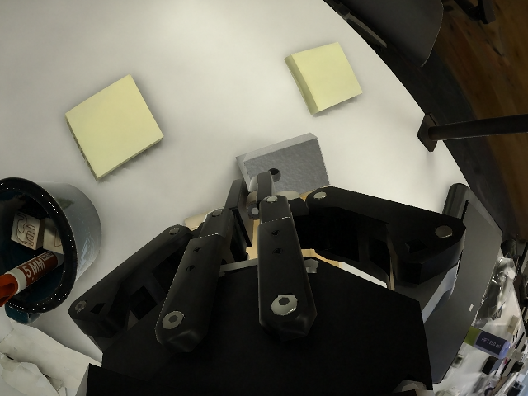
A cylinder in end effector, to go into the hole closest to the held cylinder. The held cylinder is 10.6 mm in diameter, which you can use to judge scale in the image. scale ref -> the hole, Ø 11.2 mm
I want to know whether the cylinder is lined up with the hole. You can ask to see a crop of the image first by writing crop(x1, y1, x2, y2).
crop(200, 120, 300, 220)
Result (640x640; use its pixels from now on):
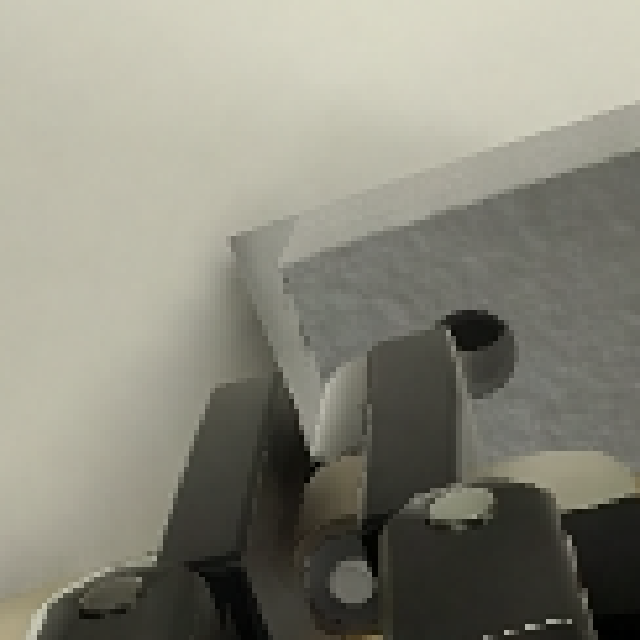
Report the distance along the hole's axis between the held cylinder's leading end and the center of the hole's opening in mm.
Unclear from nearly end-on: about 20 to 41 mm. A side view would help.
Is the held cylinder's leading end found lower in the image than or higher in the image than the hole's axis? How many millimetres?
4.0 mm higher
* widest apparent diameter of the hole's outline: 93 px
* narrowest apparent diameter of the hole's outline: 89 px
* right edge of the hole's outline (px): [517, 354]
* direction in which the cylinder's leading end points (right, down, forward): [0.02, -0.36, 0.93]
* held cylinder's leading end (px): [375, 404]
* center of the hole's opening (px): [470, 354]
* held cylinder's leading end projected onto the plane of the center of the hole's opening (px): [386, 322]
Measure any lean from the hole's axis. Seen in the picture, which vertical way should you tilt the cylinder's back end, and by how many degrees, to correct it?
Up, 1.7°
